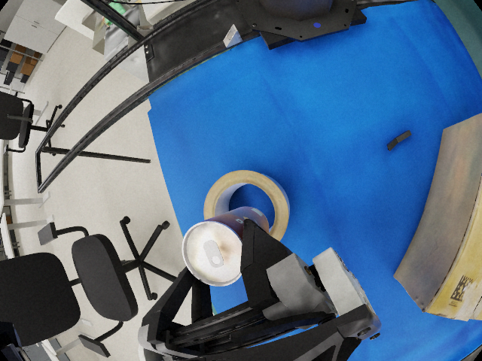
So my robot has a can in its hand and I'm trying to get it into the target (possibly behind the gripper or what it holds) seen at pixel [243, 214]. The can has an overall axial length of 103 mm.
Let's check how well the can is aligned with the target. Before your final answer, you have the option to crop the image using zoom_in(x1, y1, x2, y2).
zoom_in(170, 140, 330, 300)
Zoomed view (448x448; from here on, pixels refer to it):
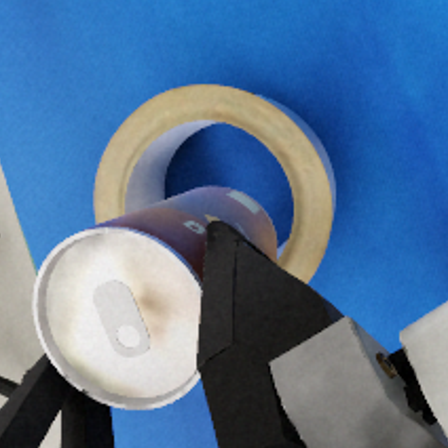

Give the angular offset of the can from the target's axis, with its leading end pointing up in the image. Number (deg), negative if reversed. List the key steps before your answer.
Leading end at [219, 244]
50 mm back along its center line: [181, 274]
If it were straight, that would be at [183, 275]
The difference has a component of 1.7 px up in the image
At about 2.76 px/mm, that's 1.7 / 2.76 = 0.6 mm
Its back end leans asin(0.6 / 50) = 1° that way, so its leading end points down in the image
So: -1

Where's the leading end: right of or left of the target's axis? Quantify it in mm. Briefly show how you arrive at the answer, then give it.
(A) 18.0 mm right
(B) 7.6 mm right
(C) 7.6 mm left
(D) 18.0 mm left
Leading end at [219, 244], target at [204, 209]
Gap along the axis ≈ 4.3 mm
Pushed straight in, it lands at [221, 242]
Its miss has a component of 17.0 px right
Scale that way ≈ 2.25 px/mm
Offset = 17.0 / 2.25 = 7.6 mm
So: B

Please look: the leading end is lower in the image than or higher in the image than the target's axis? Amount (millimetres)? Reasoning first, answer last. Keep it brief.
Leading end at [219, 244], target at [204, 209]
Gap along the axis ≈ 4.3 mm
Pushed straight in, it lands at [221, 242]
Its miss has a component of 32.2 px down in the image
Scale that way ≈ 2.25 px/mm
Offset = 32.2 / 2.25 = 14.3 mm
So: lower, 14.3 mm

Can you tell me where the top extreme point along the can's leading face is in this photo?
[219, 186]

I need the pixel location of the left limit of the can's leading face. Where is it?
[163, 240]

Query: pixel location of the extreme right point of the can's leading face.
[277, 247]

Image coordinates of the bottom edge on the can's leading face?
[218, 300]

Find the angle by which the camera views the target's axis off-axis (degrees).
18°

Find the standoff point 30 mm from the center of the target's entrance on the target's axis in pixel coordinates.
[183, 221]
